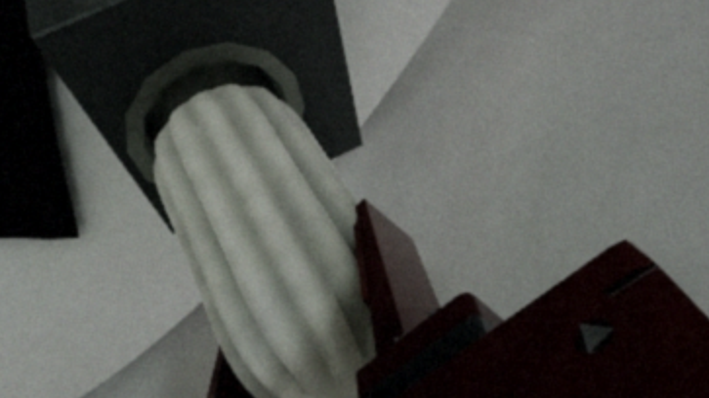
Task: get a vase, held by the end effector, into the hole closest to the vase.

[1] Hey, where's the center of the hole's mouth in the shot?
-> x=219, y=128

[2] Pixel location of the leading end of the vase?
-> x=217, y=131

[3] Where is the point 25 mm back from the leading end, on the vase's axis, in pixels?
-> x=242, y=178

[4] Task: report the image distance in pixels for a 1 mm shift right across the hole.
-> 2.5

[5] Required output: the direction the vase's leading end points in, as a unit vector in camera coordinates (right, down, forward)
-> [-0.45, -0.76, 0.46]

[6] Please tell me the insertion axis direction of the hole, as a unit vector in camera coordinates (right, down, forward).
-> [-0.39, -0.70, 0.60]

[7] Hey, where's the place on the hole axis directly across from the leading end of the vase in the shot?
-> x=224, y=138

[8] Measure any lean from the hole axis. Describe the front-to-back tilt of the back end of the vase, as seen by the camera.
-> Leaning away from the camera

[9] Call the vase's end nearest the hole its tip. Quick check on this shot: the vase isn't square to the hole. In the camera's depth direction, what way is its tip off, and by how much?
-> Toward the camera, 9°

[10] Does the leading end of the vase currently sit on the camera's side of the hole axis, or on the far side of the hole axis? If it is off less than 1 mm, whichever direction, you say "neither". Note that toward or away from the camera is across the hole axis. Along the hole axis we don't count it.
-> camera's side

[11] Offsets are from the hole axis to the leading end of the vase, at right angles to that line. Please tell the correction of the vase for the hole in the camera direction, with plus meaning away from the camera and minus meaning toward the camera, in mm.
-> +5 mm

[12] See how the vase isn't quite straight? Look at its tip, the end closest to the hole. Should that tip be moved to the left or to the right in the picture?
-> Right

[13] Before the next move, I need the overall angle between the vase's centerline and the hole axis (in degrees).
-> 10
